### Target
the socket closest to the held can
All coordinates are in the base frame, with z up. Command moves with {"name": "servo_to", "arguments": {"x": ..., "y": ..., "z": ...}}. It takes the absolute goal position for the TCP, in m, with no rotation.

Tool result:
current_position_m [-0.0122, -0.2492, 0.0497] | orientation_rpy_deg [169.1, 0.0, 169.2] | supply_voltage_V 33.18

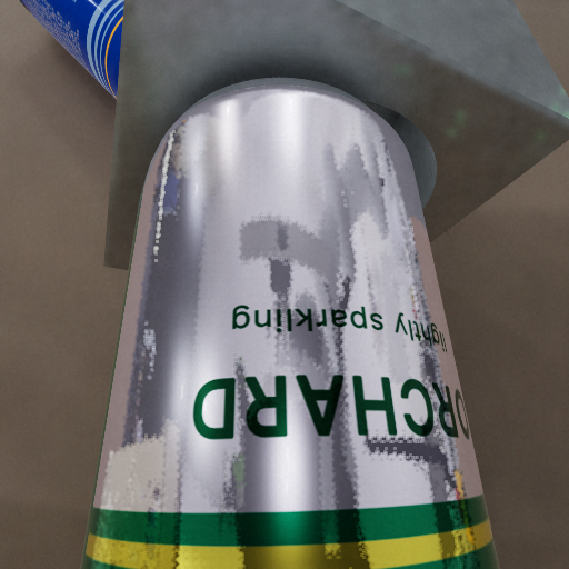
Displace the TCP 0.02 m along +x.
{"name": "servo_to", "arguments": {"x": 0.0078, "y": -0.2492, "z": 0.0497}}
